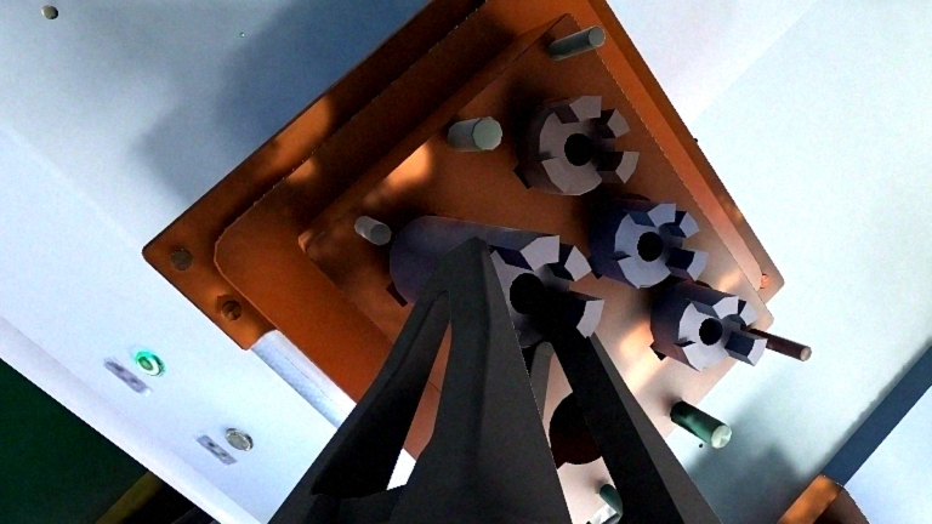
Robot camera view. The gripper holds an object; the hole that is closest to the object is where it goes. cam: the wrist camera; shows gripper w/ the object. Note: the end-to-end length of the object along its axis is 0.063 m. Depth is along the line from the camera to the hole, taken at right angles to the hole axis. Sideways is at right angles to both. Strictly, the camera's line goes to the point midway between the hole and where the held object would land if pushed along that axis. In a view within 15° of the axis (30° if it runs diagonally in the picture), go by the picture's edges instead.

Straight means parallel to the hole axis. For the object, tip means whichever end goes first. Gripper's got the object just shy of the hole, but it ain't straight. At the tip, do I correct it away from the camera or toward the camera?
Away
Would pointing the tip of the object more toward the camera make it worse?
Yes
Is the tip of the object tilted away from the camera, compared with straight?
No
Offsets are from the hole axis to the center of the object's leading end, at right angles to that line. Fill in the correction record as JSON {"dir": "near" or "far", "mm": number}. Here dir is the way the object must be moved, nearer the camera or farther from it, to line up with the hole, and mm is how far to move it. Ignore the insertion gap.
{"dir": "far", "mm": 2.6}
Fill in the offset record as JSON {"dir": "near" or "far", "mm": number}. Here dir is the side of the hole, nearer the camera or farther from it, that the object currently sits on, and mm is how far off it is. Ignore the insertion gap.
{"dir": "near", "mm": 2.6}
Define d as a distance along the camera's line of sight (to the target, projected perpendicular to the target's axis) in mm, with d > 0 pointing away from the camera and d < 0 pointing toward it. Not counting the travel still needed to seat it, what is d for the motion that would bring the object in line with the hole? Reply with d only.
2.6
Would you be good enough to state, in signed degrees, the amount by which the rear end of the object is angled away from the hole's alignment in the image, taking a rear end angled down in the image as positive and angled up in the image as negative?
-5°
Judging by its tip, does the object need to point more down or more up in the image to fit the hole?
up
